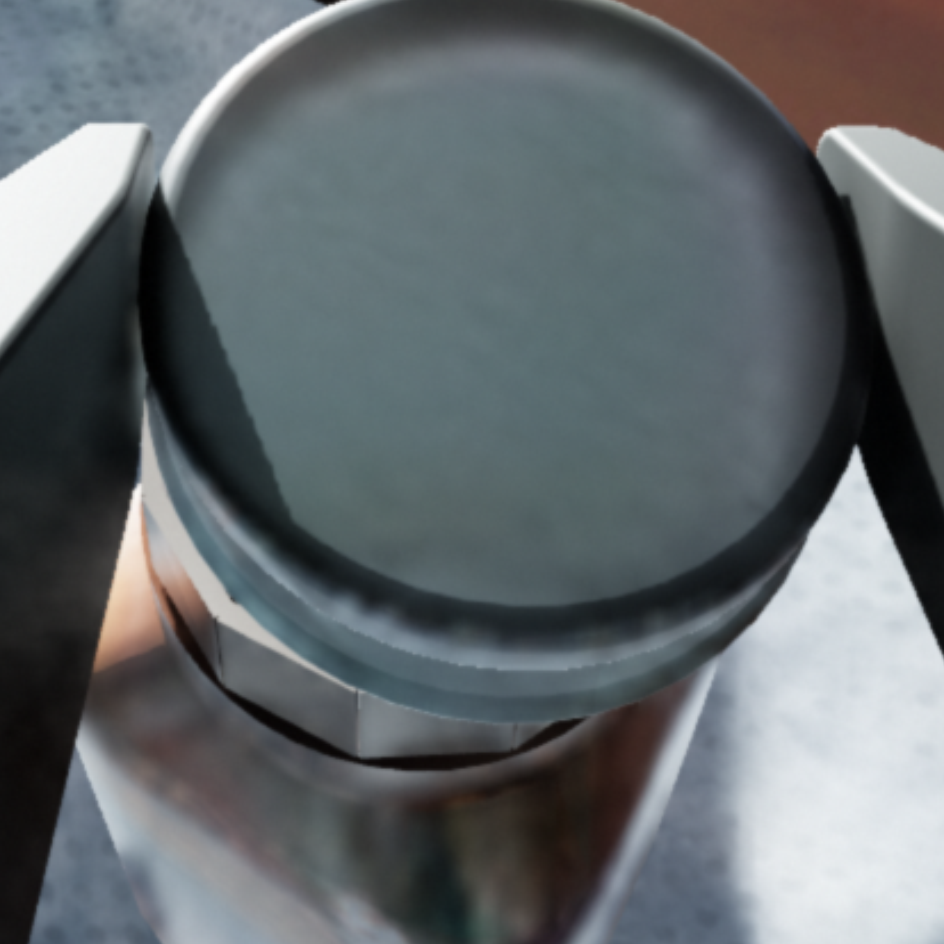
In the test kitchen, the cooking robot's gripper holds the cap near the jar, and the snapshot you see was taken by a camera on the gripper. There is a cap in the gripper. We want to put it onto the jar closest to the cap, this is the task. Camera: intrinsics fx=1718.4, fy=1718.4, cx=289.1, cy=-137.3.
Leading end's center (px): [483, 360]
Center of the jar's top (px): [412, 415]
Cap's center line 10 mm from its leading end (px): [498, 284]
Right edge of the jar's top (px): [694, 438]
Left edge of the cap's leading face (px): [148, 326]
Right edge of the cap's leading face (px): [827, 394]
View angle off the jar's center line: 32 degrees
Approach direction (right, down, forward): [0.03, 0.76, 0.65]
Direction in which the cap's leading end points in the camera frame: [0.00, 0.66, 0.75]
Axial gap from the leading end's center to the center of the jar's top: 6.6 mm
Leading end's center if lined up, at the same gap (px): [413, 357]
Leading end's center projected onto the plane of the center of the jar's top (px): [479, 418]
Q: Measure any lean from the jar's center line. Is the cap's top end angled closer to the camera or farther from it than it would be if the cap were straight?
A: It's angled closer to the camera.
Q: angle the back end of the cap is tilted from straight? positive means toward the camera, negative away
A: +8°
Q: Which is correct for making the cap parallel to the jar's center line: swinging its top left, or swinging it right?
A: Left
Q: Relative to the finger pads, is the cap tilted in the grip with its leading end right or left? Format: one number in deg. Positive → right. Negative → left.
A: -1
